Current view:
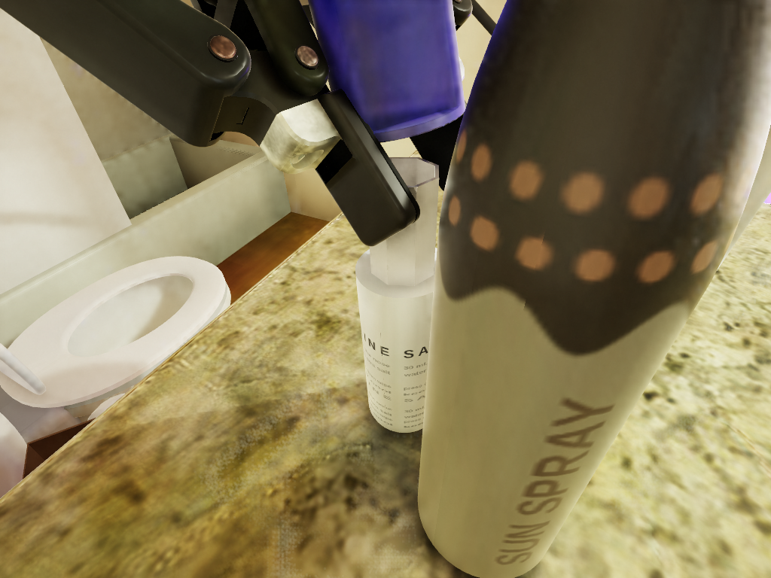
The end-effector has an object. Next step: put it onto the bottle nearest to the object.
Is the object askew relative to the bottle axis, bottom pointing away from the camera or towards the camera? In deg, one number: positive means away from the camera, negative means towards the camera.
-5
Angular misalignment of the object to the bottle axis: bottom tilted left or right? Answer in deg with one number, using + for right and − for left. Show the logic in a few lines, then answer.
Bottom at (403, 122)
20 mm back along its center line: (387, 42)
If it were straight, that would be at (402, 40)
The difference has a component of 15.1 px left
At about 3.95 px/mm, that's 15.1 / 3.95 = 3.8 mm
Its rear end leans asin(3.8 / 20) = 11° that way, so its bottom points right
So: +11
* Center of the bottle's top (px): (402, 171)
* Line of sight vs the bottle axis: 67°
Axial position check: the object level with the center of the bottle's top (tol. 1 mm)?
No
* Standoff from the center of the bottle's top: 14.4 mm
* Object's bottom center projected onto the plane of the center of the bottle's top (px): (403, 171)
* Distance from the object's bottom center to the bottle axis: 0.4 mm
